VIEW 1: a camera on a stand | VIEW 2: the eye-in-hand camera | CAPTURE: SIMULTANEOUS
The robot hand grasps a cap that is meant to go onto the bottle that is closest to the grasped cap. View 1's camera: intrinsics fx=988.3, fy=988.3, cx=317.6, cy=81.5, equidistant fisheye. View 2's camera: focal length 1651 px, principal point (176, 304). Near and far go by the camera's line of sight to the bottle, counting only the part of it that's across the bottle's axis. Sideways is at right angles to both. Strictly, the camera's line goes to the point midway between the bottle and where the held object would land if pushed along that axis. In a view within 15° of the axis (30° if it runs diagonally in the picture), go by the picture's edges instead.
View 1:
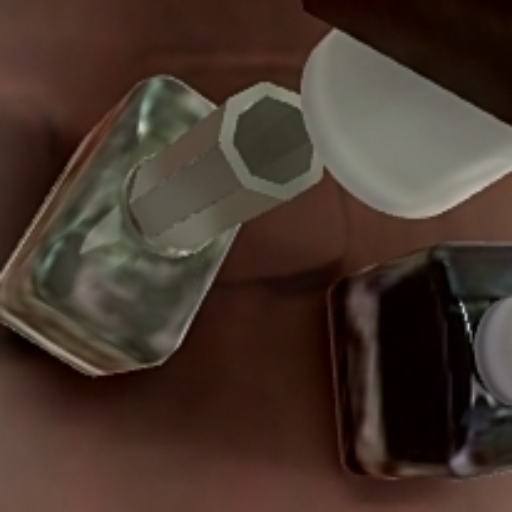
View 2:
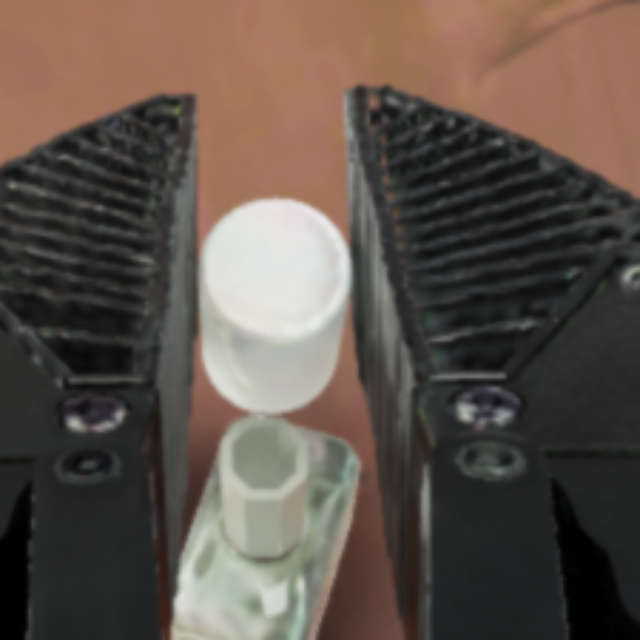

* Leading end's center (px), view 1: (393, 118)
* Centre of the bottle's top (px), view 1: (274, 140)
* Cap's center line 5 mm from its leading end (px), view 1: (430, 90)
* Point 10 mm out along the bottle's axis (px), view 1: (324, 109)
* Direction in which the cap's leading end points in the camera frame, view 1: [-0.49, 0.44, 0.75]
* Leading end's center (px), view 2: (270, 348)
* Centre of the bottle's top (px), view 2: (264, 457)
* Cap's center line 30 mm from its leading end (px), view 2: (275, 267)
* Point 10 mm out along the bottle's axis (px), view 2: (264, 431)
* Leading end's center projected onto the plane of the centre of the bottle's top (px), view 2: (269, 417)
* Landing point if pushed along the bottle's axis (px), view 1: (260, 191)
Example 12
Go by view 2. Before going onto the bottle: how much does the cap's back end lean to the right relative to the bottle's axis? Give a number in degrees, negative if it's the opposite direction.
1
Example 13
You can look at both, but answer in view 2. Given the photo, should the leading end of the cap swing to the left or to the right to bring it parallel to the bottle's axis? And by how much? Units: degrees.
Right, 1°
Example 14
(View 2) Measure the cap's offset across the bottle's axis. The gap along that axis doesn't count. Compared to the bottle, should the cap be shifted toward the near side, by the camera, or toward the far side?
Toward the near side, 5.6 mm.
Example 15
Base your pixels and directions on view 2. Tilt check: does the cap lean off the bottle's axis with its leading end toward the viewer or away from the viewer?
Away
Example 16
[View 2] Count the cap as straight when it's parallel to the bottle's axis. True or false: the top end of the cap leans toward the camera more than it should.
True
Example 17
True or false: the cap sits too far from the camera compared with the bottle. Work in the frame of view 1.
False
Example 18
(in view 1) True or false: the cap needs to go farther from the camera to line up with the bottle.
True
